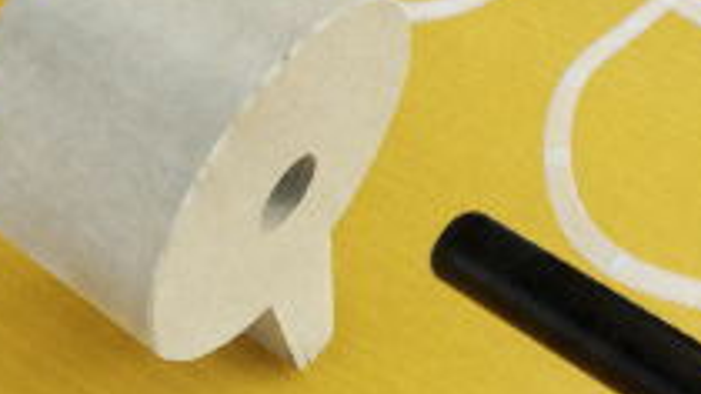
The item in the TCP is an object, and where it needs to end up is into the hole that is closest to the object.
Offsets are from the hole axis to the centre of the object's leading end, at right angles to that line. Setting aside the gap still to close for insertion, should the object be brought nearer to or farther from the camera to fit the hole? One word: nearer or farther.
farther
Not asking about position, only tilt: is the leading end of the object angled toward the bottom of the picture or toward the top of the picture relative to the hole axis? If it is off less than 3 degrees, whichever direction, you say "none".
none
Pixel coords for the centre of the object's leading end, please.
[443, 235]
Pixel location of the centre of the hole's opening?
[288, 194]
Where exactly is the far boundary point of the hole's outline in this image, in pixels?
[300, 201]
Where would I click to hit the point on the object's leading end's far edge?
[448, 240]
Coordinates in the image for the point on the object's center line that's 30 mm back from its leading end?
[666, 374]
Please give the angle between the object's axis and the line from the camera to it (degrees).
79 degrees
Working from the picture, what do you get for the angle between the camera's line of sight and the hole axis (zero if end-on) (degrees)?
71 degrees
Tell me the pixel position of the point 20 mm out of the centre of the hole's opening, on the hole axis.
[406, 269]
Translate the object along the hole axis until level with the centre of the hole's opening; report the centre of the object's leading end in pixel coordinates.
[299, 149]
